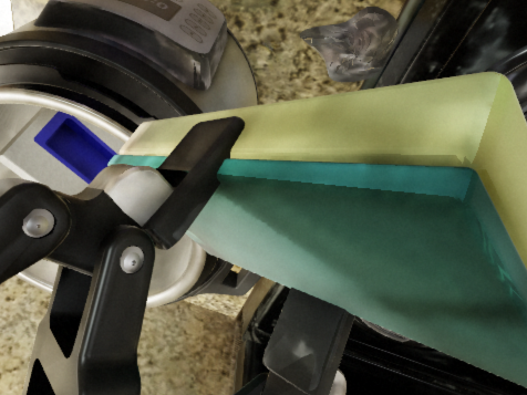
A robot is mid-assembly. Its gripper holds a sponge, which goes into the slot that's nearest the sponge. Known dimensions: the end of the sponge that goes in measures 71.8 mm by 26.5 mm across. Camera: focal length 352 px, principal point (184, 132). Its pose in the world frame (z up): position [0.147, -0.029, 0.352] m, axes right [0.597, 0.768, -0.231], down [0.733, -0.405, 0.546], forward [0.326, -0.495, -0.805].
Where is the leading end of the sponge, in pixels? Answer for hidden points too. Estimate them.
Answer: (177, 190)
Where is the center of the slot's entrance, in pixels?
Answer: (92, 159)
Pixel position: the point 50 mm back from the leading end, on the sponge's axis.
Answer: (249, 207)
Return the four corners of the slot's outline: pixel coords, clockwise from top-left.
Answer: (68, 116), (134, 173), (115, 200), (44, 143)
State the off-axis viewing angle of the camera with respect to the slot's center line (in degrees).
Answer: 20°
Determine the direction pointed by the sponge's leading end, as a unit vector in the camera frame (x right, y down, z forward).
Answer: [-0.54, 0.02, 0.84]
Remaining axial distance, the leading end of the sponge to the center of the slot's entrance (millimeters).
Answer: Unclear from this far: about 116 to 147 mm. A closer look would help.
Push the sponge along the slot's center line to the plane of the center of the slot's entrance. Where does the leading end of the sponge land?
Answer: (83, 184)
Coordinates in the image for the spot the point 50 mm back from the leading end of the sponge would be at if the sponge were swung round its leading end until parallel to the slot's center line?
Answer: (253, 196)
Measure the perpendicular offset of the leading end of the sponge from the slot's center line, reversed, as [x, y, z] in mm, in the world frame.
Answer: [-8.7, 8.9, -16.5]
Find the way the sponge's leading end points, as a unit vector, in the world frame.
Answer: [-0.03, -0.84, -0.54]
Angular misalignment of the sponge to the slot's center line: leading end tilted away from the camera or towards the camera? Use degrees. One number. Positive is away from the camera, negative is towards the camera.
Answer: 2
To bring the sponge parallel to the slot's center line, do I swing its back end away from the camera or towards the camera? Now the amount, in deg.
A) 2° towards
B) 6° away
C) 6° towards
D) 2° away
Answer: D
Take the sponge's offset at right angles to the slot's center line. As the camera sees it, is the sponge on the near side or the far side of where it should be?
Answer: the near side
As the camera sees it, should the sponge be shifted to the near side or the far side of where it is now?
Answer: the far side
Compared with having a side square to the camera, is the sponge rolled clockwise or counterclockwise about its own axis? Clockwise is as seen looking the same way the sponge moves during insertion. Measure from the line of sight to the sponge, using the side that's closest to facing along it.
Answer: clockwise
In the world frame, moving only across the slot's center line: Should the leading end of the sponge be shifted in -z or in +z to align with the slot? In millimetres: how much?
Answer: -z, 16 mm
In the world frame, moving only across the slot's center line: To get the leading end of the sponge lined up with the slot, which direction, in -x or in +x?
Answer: -x
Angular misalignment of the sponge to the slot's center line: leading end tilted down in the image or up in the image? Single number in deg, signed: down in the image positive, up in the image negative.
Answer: -4
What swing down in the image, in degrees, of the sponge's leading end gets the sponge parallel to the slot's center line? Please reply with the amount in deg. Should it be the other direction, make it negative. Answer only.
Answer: 4
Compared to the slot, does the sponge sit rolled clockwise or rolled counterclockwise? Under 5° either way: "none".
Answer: none
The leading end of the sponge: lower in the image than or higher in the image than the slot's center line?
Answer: lower
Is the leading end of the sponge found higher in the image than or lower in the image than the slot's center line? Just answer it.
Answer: lower
